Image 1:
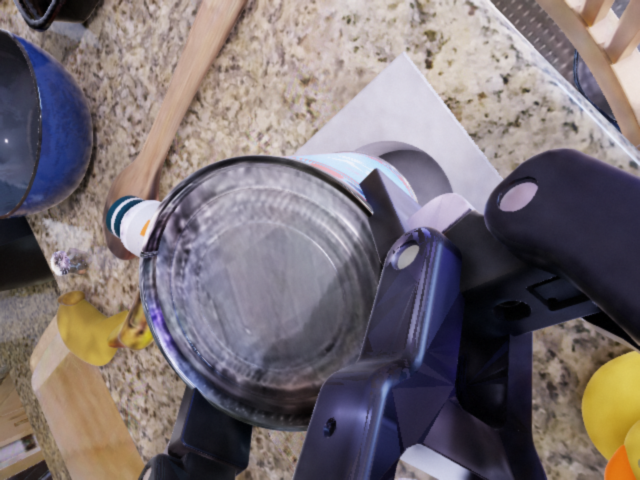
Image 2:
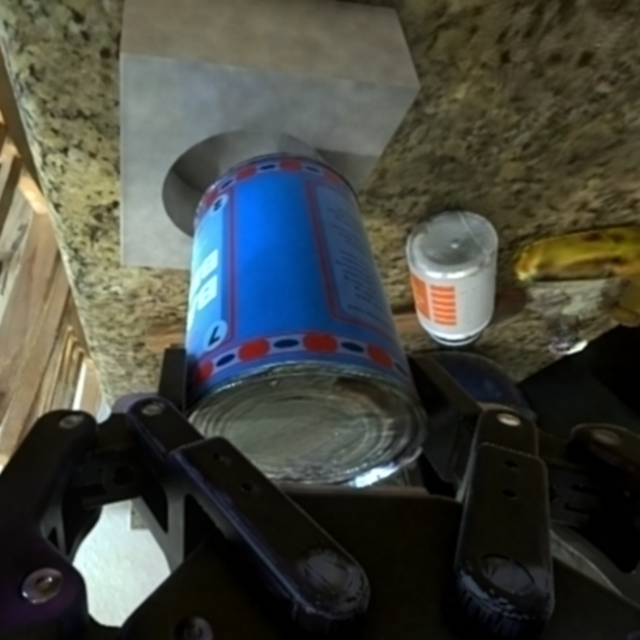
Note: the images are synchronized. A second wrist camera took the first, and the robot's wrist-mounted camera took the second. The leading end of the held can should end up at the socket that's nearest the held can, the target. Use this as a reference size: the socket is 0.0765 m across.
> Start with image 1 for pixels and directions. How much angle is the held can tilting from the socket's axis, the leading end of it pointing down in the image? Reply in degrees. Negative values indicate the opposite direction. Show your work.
Leading end at [347, 223]
50 mm back along its center line: [323, 246]
If it were straight, that would be at [298, 227]
The difference has a component of 20.1 px down in the image
At about 2.44 px/mm, that's 20.1 / 2.44 = 8.2 mm
Its rear end leans asin(8.2 / 50) = 9° that way, so its leading end points up in the image
Answer: -9

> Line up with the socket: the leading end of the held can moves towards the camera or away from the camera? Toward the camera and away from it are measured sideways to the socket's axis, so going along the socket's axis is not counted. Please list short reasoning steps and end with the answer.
Image 1: leading end at [347, 223], socket at [381, 212]
Image 2: leading end at [275, 230], socket at [244, 197]
Let g be the gap along the axis, d the offset away from image 1's camera, and s the offset downward in image 1
s ≈ 5.4 mm
In image 1 it looks 17.7 mm out along the axis: 0.33 g + 0.94 d - 0.04 s = 17.7
In image 2 it looks 15.8 mm out along the axis: 0.74 g + 0.51 d - 0.45 s = 15.8
Solving: g = 15.2 mm, d = 13.7 mm
Answer: towards

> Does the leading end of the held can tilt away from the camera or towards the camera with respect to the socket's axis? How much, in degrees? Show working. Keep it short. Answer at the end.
Leading end at [347, 223]
50 mm back along its center line: [323, 246]
If it were straight, that would be at [298, 227]
The difference has a component of 22.5 px towards the camera
At about 2.12 px/mm, that's 22.5 / 2.12 = 10.6 mm
Its rear end leans asin(10.6 / 50) = 12° that way, so its leading end points away from the camera
Answer: away, 12 degrees
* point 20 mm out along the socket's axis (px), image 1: [368, 212]
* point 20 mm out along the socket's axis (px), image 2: [246, 231]
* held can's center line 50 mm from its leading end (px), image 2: [283, 306]
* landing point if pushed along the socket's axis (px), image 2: [272, 204]
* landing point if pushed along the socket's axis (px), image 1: [359, 222]
